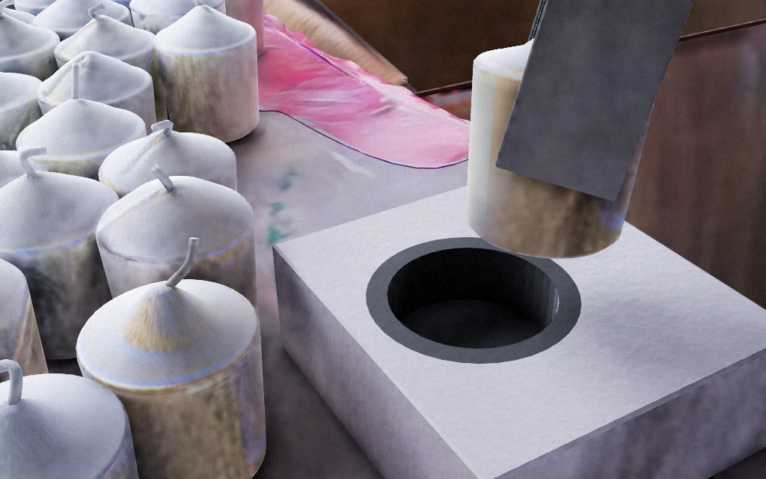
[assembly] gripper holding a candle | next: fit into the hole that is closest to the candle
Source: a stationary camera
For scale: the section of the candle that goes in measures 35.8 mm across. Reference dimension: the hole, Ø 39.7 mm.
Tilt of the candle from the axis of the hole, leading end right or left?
left

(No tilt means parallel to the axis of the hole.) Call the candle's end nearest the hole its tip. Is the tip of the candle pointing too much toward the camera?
Yes

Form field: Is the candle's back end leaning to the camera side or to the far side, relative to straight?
The back end leans 9.5° to the far side.

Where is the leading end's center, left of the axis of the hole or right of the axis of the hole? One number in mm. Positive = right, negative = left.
+15

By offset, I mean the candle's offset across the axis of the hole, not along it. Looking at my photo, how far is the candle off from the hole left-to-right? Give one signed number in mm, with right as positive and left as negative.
+15 mm

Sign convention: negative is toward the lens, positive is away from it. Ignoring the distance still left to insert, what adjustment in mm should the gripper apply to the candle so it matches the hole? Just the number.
-3

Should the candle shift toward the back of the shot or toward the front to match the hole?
Toward the front
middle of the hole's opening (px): (472, 294)
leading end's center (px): (541, 230)
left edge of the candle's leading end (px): (467, 223)
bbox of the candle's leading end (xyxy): [467, 204, 616, 261]
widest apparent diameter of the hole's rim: 171 px
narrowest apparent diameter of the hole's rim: 100 px
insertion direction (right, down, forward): [0.02, 0.84, 0.54]
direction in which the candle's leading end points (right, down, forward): [-0.04, 0.92, 0.39]
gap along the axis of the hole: 16 mm
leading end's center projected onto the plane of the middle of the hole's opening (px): (535, 290)
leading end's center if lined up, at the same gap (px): (475, 234)
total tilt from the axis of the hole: 9.7 deg
